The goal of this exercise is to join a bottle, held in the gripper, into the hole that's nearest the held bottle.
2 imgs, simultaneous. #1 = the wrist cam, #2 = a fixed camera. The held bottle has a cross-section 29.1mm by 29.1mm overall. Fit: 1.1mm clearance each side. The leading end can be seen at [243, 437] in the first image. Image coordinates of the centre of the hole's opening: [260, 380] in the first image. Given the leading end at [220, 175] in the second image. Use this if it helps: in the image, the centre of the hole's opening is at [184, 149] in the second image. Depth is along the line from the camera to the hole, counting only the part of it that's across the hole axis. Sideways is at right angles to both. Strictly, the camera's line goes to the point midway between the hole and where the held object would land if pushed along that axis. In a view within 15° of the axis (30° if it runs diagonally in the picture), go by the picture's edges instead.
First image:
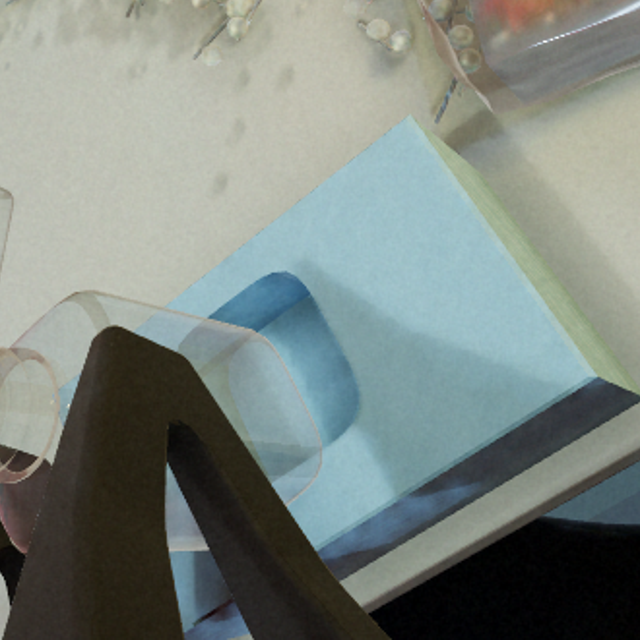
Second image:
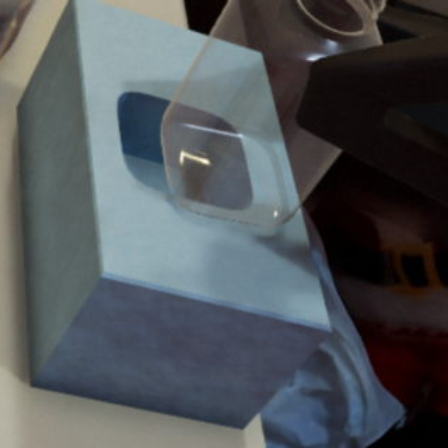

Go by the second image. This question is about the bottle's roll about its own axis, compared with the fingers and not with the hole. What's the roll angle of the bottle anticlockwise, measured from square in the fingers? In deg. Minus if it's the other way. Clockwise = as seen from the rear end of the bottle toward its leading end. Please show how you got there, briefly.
Across its leading end, its midline runs from [161, 163] to [278, 186]
Square in the fingers, that would run from [161, 160] to [278, 189]
So it's rolled about 3° anticlockwise
Answer: +3
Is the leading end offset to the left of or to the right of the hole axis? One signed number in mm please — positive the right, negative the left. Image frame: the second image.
+9.5
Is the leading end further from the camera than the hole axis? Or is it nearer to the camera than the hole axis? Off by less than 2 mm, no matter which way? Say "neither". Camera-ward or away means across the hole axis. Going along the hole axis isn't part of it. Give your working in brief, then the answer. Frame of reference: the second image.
The second image: leading end at [220, 175], hole at [184, 149]
The first image: leading end at [243, 437], hole at [260, 380]
Let g be the gap along the axis, d the offset away from the second image's camera, and s the offset to the right in the second image
s ≈ 9.5 mm
In the second image it looks -0.4 mm out along the axis: 0.83 g + 0.56 d - 0.01 s = -0.4
In the first image it looks 1.2 mm out along the axis: 0.53 g - 0.83 d - 0.16 s = 1.2
Solving: g = 1.3 mm, d = -2.5 mm
Answer: Nearer
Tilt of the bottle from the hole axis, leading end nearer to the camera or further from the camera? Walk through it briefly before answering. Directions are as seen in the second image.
If it were straight, the bottle would be seen about 56° from end-on
It's seen about 51° from end-on
Its rear end leans 56 - 51 = 5° nearer to the camera, so its leading end points further from the camera
Answer: Further
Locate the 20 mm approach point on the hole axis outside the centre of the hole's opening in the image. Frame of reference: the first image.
[191, 367]
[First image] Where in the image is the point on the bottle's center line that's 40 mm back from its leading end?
[61, 418]
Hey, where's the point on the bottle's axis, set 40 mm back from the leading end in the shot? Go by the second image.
[312, 35]
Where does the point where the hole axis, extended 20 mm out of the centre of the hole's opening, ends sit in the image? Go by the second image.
[229, 80]
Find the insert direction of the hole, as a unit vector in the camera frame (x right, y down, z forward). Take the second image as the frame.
[-0.37, 0.60, 0.71]
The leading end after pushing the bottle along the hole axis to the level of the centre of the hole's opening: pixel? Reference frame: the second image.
[217, 179]
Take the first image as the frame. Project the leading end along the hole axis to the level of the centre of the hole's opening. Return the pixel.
[247, 438]
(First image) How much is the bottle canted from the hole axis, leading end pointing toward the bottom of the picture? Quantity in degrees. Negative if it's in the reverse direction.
0
